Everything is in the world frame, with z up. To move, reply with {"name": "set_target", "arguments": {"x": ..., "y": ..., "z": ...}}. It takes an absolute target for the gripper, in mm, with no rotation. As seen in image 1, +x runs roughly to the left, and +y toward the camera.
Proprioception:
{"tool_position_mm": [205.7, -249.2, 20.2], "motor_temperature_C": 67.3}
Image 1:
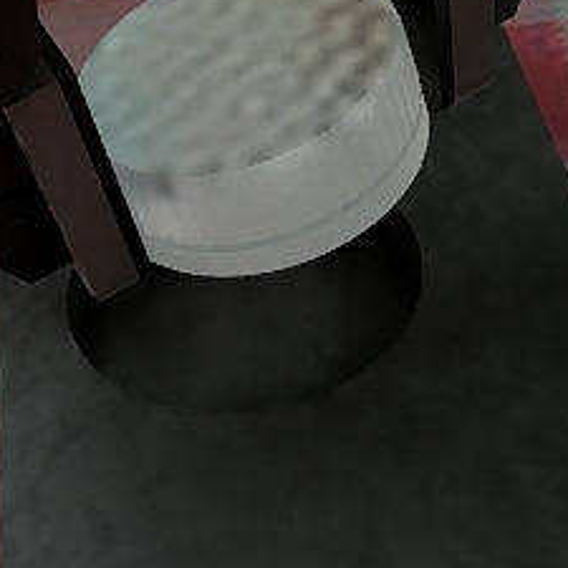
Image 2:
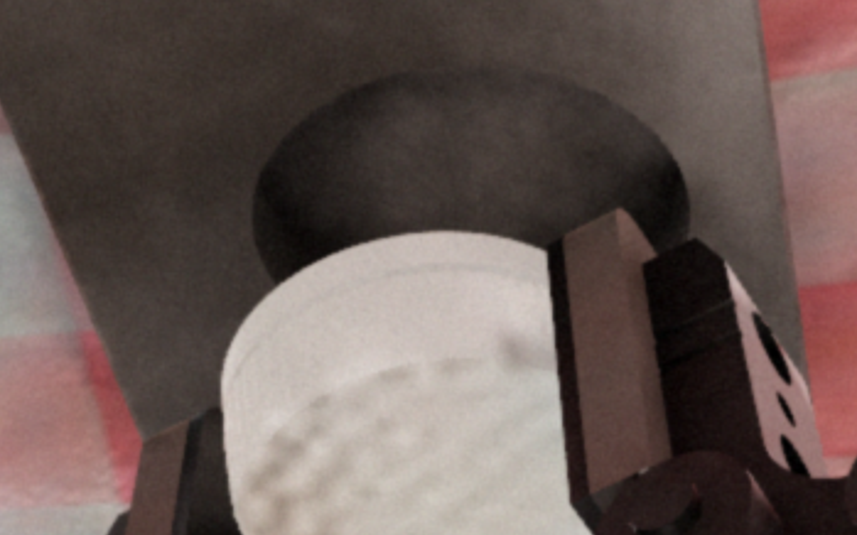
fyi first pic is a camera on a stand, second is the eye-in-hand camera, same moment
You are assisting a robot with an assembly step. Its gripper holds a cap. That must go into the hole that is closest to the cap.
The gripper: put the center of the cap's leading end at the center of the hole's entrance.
{"name": "set_target", "arguments": {"x": 210.5, "y": -246.3, "z": 5.5}}
